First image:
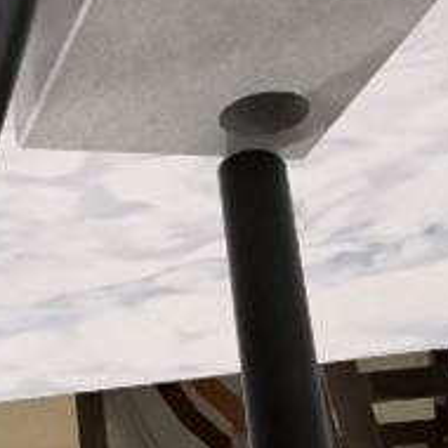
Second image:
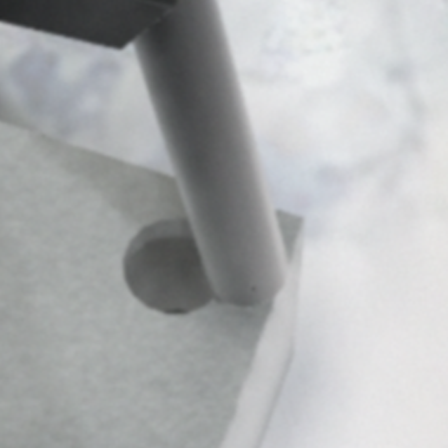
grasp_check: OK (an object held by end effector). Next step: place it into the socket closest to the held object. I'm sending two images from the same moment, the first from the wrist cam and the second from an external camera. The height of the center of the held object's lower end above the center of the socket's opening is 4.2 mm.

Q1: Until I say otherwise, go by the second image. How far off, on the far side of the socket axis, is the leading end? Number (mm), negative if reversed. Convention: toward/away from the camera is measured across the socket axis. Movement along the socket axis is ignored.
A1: -2.1
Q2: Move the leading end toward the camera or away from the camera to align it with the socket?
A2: away
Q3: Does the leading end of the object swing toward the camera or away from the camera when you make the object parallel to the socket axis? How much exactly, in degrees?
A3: toward, 3°
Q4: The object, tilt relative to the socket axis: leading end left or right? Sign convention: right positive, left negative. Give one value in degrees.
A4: +7
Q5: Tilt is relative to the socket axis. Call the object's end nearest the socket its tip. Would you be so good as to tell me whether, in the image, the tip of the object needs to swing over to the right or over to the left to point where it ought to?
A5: It needs to swing 7° over to the left.
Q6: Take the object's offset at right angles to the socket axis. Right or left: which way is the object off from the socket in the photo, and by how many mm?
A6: Right, 11.0 mm
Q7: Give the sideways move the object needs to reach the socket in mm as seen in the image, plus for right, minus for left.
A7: -11.0 mm
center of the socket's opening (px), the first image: (264, 114)
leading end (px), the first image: (251, 166)
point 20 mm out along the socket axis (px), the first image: (285, 223)
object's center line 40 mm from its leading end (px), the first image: (281, 383)
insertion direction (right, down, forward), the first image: [-0.08, -0.83, 0.55]
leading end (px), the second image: (248, 270)
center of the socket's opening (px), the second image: (175, 266)
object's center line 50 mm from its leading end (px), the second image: (212, 150)
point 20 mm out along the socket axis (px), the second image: (176, 212)
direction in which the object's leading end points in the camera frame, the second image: [0.12, 0.33, 0.94]
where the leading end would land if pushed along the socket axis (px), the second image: (247, 281)
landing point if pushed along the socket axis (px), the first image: (247, 145)
